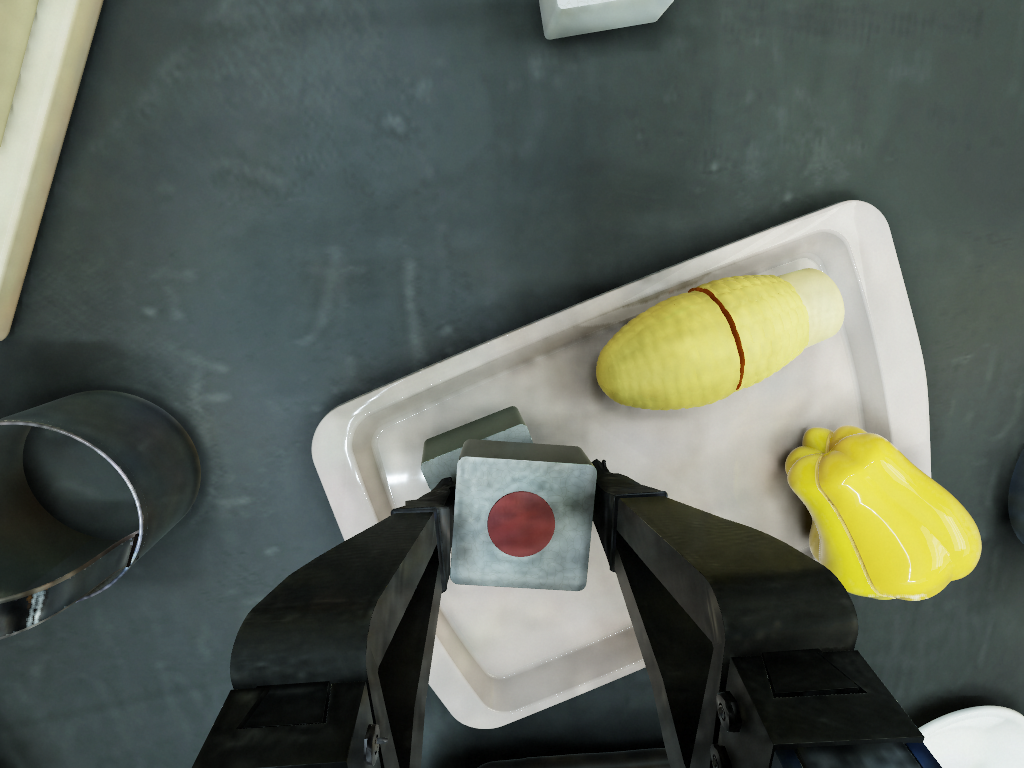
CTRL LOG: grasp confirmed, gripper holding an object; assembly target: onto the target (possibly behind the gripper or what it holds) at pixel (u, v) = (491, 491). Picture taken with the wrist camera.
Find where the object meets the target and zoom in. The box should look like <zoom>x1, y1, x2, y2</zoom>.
<zoom>370, 250, 670, 550</zoom>
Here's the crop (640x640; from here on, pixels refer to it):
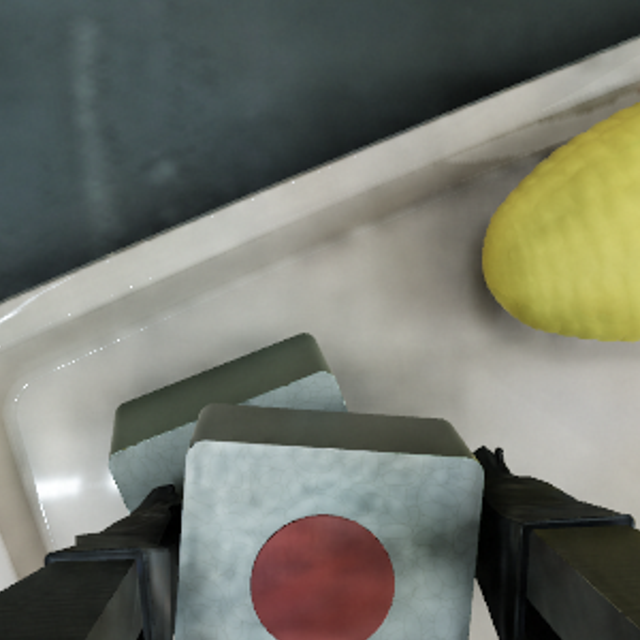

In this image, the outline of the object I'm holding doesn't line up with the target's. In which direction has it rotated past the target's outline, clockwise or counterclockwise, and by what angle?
Clockwise, 25°.

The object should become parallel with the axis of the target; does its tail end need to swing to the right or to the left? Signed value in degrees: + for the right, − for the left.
4

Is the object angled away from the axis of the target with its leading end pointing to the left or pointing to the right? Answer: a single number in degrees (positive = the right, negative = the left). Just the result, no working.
4

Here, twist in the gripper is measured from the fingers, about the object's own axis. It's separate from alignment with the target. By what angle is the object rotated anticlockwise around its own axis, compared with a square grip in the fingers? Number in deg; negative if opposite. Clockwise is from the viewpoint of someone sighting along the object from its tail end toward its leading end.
-7

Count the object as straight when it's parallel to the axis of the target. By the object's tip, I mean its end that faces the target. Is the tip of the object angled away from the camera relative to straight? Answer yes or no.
yes

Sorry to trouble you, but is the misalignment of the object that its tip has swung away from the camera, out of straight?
Yes

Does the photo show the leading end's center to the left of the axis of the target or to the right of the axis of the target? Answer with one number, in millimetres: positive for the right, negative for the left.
8.0
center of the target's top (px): (260, 514)
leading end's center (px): (318, 528)
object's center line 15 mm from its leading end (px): (323, 567)
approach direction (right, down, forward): [-0.13, -0.23, 0.96]
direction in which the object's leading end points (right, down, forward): [-0.03, -0.11, 0.99]
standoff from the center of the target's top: 7.7 mm
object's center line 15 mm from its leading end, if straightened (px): (335, 580)
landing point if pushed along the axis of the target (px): (311, 505)
